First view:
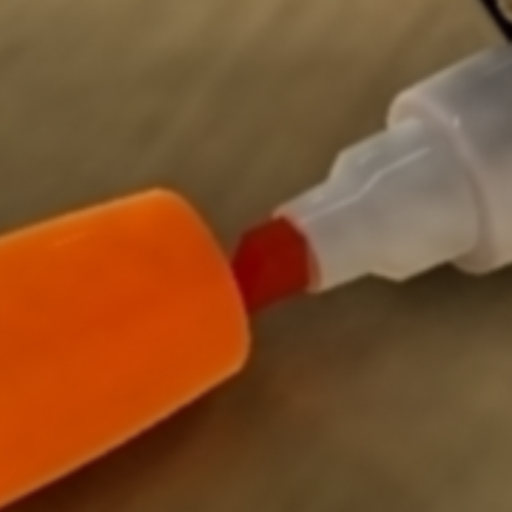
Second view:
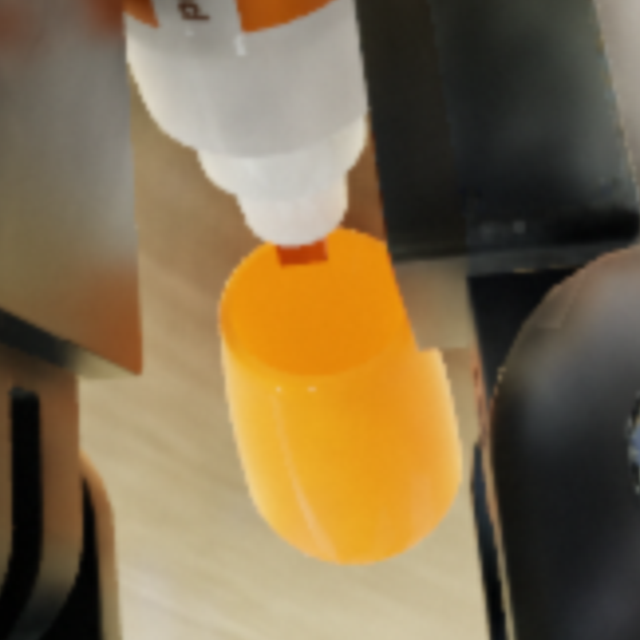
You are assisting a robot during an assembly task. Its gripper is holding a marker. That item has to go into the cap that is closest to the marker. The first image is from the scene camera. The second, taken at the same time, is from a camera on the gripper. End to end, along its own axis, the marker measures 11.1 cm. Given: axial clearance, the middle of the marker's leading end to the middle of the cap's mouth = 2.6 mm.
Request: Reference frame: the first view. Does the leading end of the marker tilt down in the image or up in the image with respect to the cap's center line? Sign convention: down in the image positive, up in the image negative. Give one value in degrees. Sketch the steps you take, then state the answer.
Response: Leading end at [229, 291]
20 mm back along its center line: [447, 190]
If it were straight, that would be at [446, 192]
The difference has a component of 1.7 px up in the image
At about 12.42 px/mm, that's 1.7 / 12.42 = 0.1 mm
Its tail end leans asin(0.1 / 20) = 0° that way
So: 0
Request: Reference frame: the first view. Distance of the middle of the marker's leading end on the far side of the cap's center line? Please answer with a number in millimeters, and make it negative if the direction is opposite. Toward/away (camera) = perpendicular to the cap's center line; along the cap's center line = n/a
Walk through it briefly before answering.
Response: The first view: leading end at [229, 291], cap at [199, 279]
The second view: leading end at [305, 248], cap at [317, 301]
Let g be the gap along the axis, d the offset away from the first view's camera, and s the offset downward in the first view
s ≈ 1.8 mm
In the first view it looks 1.7 mm out along the axis: 0.95 g - 0.32 d = 1.7
In the second view it looks 4.0 mm out along the axis: 0.61 g + 0.64 d + 0.47 s = 4.0
Solving: g = 2.6 mm, d = 2.4 mm
So: 2.4
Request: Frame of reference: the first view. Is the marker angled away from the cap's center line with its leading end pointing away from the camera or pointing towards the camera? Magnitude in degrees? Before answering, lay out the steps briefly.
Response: Leading end at [229, 291]
20 mm back along its center line: [447, 190]
If it were straight, that would be at [446, 192]
The difference has a component of 1.2 px towards the camera
At about 5.09 px/mm, that's 1.2 / 5.09 = 0.2 mm
Its tail end leans asin(0.2 / 20) = 1° that way, so its leading end points away from the camera
So: Away, 1 degree
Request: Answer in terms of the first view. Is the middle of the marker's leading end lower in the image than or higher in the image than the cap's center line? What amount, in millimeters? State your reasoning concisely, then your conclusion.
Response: Leading end at [229, 291], cap at [199, 279]
Gap along the axis ≈ 2.6 mm
Pushed straight in, it lands at [199, 304]
Its miss has a component of 23.8 px down in the image
Scale that way ≈ 13.18 px/mm
Offset = 23.8 / 13.18 = 1.8 mm
So: Lower, 1.8 mm
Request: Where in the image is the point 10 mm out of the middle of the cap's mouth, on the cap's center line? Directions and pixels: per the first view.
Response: [313, 227]
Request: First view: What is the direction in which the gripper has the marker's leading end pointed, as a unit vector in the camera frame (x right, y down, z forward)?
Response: [-0.79, 0.38, -0.48]
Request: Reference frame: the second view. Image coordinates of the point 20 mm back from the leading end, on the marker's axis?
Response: [264, 50]
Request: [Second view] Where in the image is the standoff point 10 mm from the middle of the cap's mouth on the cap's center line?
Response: [298, 213]
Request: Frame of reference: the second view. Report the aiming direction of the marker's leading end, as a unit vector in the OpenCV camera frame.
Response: [0.21, 0.72, 0.66]
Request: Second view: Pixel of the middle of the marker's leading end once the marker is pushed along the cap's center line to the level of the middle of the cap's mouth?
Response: [310, 269]
